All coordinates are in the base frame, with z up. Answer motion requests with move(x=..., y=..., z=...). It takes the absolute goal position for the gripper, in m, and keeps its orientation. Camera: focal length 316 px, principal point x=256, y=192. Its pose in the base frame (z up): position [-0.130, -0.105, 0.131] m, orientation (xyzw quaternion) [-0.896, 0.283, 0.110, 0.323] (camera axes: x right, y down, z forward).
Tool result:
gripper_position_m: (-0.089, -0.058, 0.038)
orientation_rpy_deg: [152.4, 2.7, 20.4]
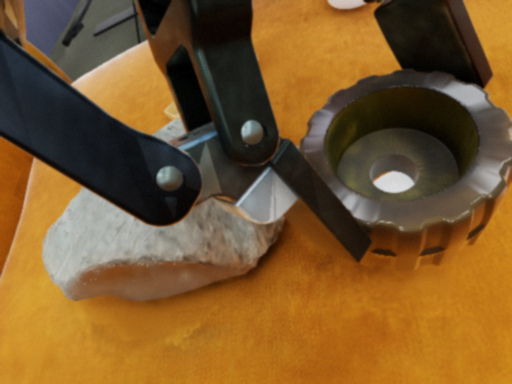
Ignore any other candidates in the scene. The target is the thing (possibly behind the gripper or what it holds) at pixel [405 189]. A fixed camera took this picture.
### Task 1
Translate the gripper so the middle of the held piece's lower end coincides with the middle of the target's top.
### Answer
move(x=-0.083, y=-0.058, z=0.031)
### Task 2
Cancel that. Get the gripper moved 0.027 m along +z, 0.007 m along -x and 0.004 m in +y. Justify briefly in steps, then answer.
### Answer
Now at (-0.089, -0.058, 0.038)
Move by (-0.007, 0.004, 0.027)
x: -0.089 - 0.007 = -0.096
y: -0.058 + 0.004 = -0.054
z: 0.038 + 0.027 = 0.065
Answer: move(x=-0.096, y=-0.054, z=0.065)
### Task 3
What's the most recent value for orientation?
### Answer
[152.4, 2.7, 20.4]
